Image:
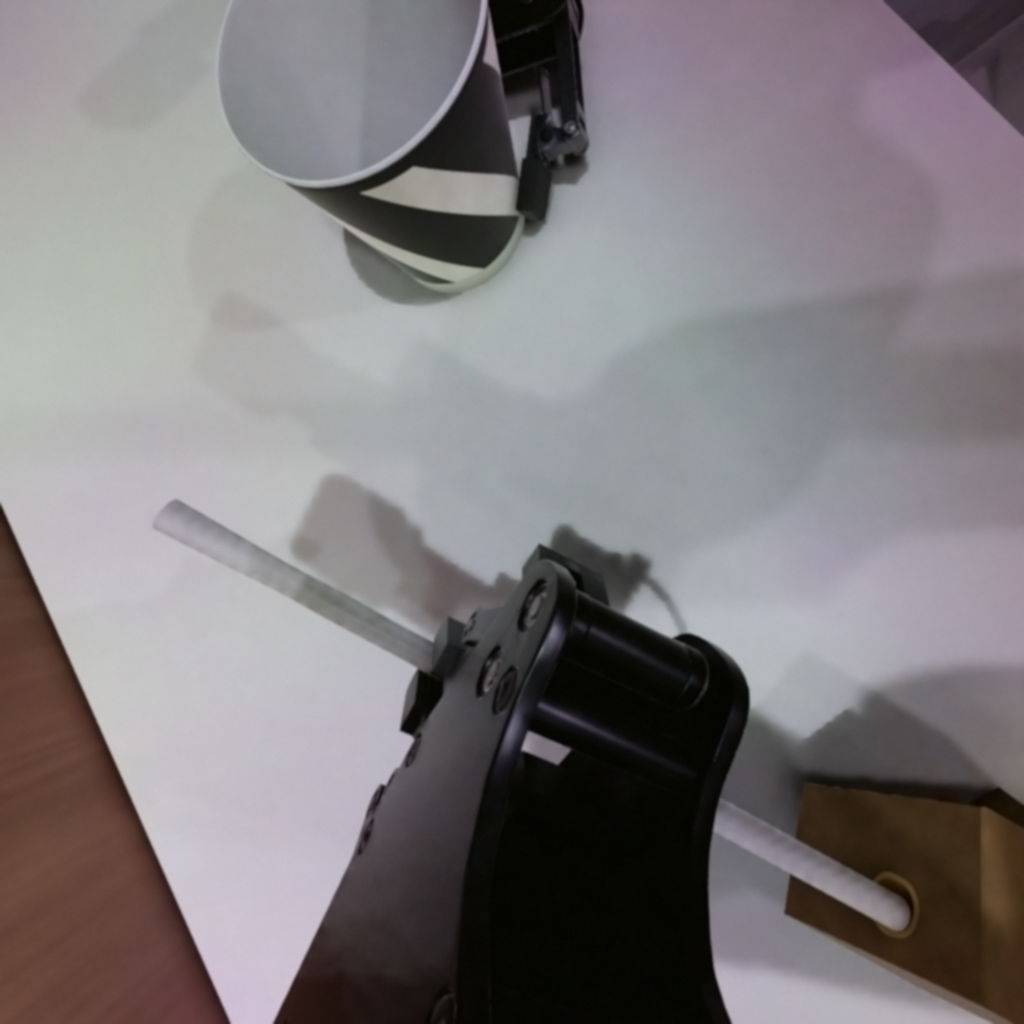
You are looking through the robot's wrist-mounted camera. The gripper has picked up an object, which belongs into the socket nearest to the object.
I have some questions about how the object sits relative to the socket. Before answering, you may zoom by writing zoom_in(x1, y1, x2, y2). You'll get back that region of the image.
zoom_in(820, 840, 950, 970)
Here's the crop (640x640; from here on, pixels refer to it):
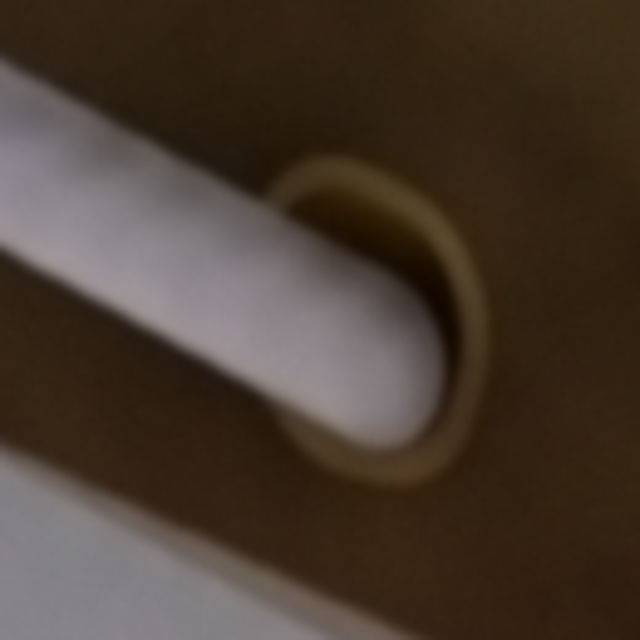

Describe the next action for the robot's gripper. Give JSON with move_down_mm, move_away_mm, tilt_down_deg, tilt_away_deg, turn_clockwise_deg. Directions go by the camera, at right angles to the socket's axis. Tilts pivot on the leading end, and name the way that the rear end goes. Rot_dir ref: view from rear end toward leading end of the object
{"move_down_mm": -1.5, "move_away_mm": 1.8, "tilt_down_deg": 0, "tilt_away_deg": 0, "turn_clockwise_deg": 0}
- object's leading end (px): (374, 358)
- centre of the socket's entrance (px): (357, 313)
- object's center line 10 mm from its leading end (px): (204, 265)
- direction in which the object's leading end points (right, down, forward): [0.88, 0.48, 0.01]

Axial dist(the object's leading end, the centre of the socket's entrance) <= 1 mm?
yes
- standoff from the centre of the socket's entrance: 0.5 mm
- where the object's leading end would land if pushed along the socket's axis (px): (382, 362)
